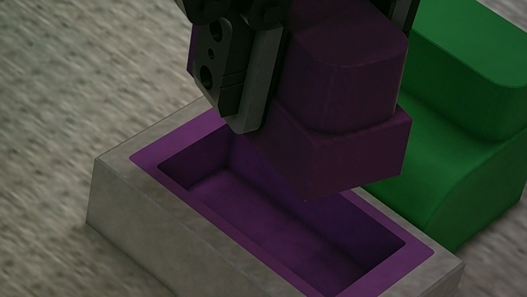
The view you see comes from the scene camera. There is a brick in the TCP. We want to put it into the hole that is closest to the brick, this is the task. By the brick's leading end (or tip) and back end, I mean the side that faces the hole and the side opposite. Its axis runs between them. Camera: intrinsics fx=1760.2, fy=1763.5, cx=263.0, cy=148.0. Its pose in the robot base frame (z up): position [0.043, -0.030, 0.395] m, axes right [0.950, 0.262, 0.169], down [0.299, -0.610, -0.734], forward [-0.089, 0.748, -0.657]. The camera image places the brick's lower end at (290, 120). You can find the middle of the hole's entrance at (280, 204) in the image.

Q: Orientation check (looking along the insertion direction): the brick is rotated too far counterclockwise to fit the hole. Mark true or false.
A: False

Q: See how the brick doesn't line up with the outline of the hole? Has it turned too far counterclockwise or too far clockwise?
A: clockwise

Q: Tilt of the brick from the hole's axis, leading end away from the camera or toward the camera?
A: toward

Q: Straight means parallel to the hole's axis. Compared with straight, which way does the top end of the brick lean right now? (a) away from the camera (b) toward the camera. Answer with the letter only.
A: a

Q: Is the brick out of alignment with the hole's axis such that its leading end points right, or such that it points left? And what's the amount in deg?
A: right, 3°

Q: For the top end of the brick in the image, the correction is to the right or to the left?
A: right

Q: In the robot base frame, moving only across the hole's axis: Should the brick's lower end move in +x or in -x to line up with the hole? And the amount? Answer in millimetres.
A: +x, 2.7 mm

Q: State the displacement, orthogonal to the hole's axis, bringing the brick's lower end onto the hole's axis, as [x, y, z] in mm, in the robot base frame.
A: [2.7, 0.7, 0.0]

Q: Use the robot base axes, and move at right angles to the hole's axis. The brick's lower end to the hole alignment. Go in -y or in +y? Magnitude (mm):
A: +y, 0.7 mm

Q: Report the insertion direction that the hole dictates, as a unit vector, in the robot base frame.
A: [0.00, 0.00, -1.00]

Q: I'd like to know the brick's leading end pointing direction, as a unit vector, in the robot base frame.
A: [0.06, -0.06, -1.00]

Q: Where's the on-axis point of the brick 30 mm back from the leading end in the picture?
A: (306, 28)

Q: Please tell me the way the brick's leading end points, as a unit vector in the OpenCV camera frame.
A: [-0.13, 0.79, 0.60]

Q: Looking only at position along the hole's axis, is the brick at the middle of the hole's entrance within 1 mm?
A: no

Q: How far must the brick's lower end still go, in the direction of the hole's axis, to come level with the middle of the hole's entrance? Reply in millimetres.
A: 31.3 mm

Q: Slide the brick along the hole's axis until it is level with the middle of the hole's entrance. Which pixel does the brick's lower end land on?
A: (271, 203)

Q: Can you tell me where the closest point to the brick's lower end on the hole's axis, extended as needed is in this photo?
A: (300, 121)
